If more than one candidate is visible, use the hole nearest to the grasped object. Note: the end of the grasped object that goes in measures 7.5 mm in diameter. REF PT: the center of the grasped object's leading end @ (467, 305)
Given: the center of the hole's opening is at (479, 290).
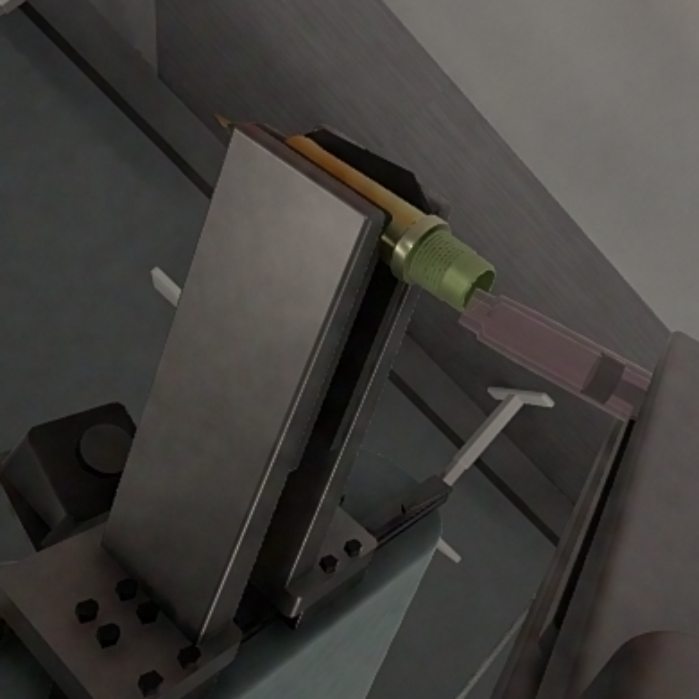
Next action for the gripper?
Swing the grasped object's tail end 7 deg down in the image and 20 deg towards the camera, pivoting on its leading end. Shift the grasped object 2.7 mm up in the image and 6.7 mm away from the camera. Then slide it straight in.
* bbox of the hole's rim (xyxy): [463, 269, 494, 310]
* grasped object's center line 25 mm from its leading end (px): (626, 390)
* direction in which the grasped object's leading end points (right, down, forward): [-0.88, -0.48, 0.02]
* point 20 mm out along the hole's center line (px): (588, 366)
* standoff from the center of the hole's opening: 2.5 mm
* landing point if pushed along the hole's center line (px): (453, 295)
